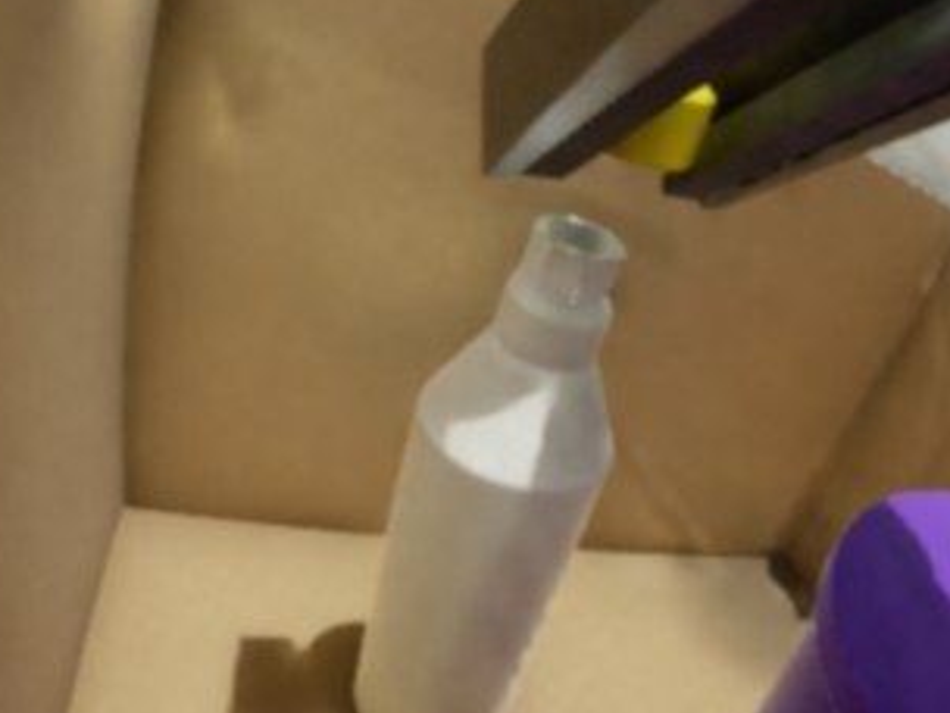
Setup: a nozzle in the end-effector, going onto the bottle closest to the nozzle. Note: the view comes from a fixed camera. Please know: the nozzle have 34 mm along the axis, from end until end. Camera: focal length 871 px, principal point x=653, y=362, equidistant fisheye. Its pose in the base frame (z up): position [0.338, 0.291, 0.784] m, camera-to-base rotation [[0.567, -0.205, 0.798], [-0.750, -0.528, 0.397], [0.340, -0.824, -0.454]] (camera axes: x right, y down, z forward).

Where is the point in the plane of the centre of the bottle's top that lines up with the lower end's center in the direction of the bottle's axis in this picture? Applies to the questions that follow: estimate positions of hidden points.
x=588, y=248

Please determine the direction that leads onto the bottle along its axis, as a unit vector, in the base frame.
[0.00, 0.00, -1.00]

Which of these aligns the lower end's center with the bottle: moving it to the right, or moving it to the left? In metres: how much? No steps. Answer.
0.002 m left

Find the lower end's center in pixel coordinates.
x=625, y=144

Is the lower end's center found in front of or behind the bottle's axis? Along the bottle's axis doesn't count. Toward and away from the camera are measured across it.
in front

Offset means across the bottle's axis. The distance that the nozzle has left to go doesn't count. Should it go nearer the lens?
No

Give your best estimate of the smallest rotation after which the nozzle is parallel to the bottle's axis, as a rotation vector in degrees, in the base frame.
[0, 0, 0]

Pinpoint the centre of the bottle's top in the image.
x=580, y=236

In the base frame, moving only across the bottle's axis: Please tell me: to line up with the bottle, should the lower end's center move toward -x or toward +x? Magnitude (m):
0.002 m +x

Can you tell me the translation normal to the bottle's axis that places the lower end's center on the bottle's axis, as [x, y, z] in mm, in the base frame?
[2.4, 3.7, 0.0]

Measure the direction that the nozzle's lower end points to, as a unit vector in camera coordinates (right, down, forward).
[-0.35, 0.82, 0.46]

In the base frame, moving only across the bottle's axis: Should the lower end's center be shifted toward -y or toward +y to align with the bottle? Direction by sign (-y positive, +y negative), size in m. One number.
-0.004

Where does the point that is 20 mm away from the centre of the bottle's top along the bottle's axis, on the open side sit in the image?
x=622, y=118
